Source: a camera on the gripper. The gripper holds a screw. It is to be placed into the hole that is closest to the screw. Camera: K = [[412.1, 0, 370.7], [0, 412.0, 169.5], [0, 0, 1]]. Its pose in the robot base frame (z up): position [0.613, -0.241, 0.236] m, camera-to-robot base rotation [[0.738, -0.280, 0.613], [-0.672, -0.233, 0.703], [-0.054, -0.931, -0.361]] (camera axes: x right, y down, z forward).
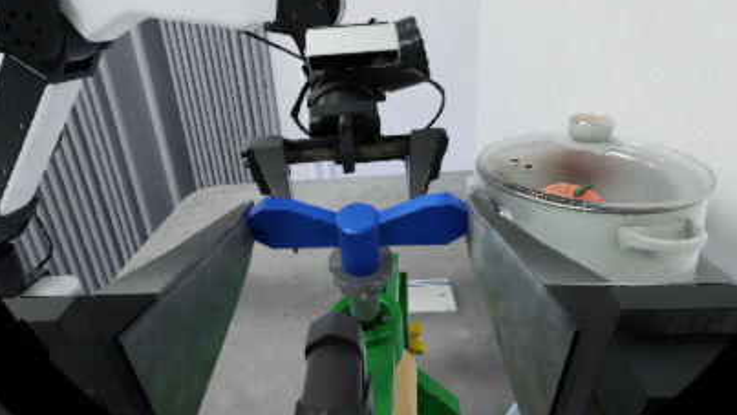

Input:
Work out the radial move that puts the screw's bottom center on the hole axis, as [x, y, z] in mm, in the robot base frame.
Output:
[1.3, 1.5, 0.0]
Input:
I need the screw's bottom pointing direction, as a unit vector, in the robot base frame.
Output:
[0.17, 0.20, -0.96]
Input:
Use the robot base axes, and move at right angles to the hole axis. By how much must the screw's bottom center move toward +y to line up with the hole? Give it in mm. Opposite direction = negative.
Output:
2
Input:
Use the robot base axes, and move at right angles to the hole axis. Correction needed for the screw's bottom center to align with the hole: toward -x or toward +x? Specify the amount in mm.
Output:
1 mm +x
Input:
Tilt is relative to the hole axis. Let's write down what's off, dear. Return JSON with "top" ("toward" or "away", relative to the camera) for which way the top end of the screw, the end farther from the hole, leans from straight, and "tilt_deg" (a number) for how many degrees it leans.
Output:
{"top": "toward", "tilt_deg": 15.4}
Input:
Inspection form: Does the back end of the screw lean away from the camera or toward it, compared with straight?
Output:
The back end leans 15.4° toward the camera.
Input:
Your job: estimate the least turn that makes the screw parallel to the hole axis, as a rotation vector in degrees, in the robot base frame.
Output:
[-12, 10, 0]
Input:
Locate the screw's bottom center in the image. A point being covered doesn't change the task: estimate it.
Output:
[365, 310]
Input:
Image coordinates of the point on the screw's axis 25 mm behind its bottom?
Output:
[362, 270]
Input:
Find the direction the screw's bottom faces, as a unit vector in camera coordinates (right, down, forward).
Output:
[0.04, 0.80, 0.60]
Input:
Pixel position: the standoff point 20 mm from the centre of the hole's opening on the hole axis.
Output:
[362, 271]
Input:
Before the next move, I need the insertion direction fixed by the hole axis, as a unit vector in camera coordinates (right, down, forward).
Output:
[0.05, 0.93, 0.36]
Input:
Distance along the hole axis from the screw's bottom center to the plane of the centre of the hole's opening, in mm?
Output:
3 mm
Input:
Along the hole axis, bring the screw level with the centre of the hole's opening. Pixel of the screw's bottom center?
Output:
[365, 315]
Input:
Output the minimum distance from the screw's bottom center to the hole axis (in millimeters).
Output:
2
